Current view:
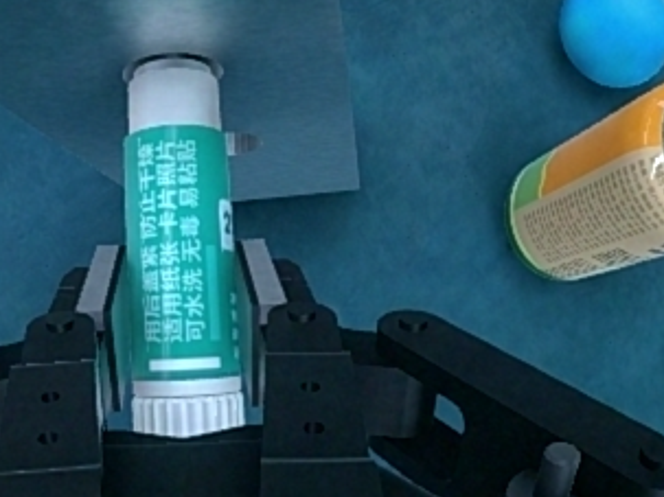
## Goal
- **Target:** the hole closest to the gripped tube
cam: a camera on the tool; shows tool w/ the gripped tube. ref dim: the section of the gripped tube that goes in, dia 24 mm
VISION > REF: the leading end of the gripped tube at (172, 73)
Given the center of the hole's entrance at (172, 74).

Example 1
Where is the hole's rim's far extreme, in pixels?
(173, 93)

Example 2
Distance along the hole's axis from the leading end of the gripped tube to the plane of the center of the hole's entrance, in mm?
1 mm

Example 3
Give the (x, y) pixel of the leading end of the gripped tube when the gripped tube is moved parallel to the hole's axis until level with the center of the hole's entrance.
(172, 67)

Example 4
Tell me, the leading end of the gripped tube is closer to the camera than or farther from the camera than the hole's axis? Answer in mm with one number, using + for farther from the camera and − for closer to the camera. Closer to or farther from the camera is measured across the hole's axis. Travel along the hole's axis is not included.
-4

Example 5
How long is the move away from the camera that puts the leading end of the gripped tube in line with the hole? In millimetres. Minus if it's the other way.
4

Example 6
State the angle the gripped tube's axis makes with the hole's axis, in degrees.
1°
